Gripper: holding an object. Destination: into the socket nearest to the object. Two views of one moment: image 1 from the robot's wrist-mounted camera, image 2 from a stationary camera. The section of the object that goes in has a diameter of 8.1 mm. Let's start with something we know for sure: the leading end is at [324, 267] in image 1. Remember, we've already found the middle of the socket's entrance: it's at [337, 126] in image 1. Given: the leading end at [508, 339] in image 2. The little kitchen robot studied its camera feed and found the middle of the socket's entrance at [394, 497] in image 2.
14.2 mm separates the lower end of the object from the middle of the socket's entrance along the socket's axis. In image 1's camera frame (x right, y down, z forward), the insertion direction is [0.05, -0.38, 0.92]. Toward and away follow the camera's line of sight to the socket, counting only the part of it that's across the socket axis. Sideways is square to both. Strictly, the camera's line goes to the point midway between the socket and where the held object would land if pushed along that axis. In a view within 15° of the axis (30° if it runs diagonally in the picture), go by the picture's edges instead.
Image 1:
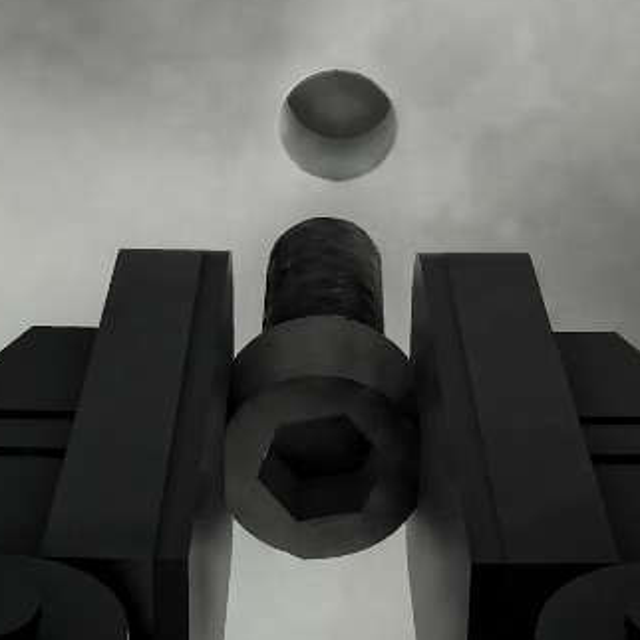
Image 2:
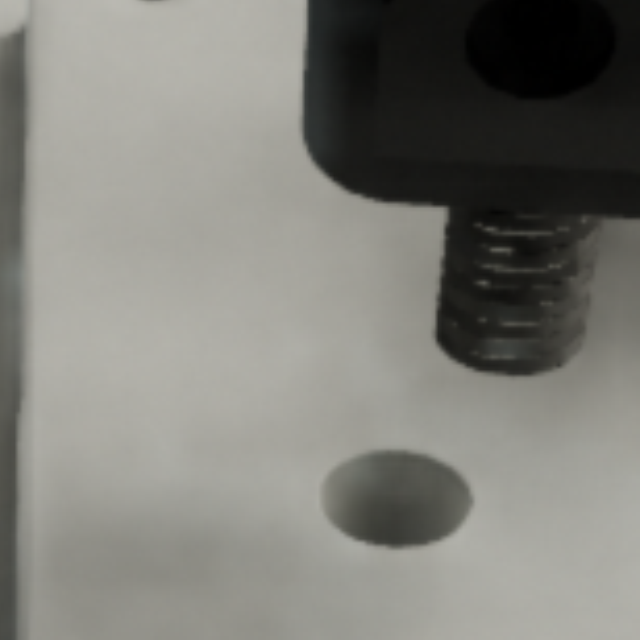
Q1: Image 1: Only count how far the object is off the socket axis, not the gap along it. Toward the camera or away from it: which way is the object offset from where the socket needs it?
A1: Away

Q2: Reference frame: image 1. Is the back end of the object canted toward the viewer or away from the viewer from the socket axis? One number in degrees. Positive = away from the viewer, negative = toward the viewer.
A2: +0.8
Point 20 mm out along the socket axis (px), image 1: [328, 225]
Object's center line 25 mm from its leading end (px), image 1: [321, 441]
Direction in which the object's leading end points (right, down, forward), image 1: [0.02, -0.39, 0.92]
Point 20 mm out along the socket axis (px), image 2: [411, 252]
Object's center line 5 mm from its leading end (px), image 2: [516, 272]
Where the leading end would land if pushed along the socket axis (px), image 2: [491, 511]
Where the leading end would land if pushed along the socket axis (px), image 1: [330, 194]
